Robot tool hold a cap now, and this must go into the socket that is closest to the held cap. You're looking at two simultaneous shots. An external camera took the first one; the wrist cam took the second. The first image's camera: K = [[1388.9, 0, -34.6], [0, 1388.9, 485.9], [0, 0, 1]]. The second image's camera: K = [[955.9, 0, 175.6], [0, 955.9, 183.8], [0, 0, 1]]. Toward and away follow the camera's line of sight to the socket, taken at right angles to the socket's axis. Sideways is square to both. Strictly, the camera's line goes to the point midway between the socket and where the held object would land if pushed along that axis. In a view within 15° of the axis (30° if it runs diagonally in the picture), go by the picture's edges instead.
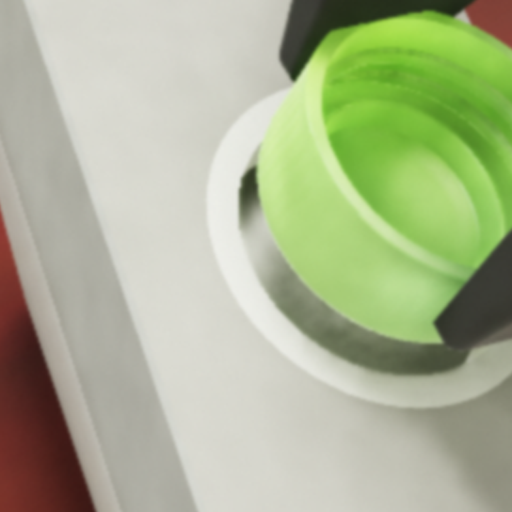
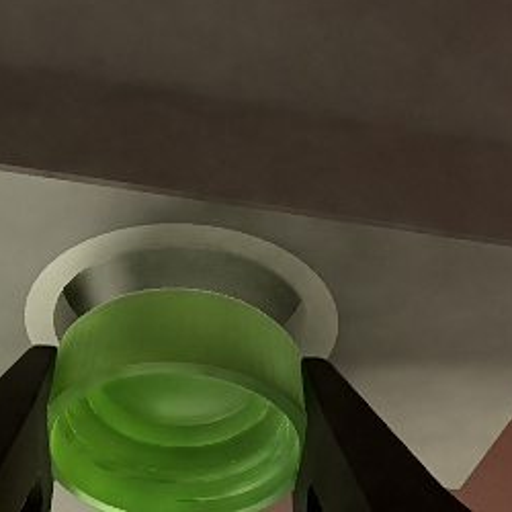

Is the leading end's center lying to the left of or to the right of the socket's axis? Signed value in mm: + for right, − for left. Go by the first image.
-1
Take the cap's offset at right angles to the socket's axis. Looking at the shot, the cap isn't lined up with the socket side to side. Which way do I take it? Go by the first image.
Right
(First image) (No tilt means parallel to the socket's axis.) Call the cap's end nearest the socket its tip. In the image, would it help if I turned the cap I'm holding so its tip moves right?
Yes
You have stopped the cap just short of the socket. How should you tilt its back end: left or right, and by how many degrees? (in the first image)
Left, 2°
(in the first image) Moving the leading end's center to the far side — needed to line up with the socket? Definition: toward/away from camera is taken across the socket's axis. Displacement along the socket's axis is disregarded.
Yes
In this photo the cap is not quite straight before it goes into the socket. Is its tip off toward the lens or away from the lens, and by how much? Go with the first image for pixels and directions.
Toward the lens, 4°
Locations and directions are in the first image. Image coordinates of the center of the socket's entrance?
[379, 237]
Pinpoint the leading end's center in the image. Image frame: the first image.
[385, 216]
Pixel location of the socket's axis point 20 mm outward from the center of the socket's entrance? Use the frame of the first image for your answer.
[479, 121]
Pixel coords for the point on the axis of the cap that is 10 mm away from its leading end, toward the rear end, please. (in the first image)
[439, 157]
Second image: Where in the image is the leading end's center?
[178, 366]
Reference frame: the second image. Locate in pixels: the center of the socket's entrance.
[181, 329]
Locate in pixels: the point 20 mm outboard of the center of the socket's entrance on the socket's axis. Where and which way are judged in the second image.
[177, 472]
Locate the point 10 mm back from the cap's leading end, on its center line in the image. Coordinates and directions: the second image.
[176, 433]
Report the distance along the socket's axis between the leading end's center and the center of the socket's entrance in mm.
4 mm
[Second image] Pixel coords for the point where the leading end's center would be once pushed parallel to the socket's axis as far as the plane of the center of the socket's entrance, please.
[179, 337]
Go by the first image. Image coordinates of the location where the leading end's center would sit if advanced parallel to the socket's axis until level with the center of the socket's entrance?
[365, 239]
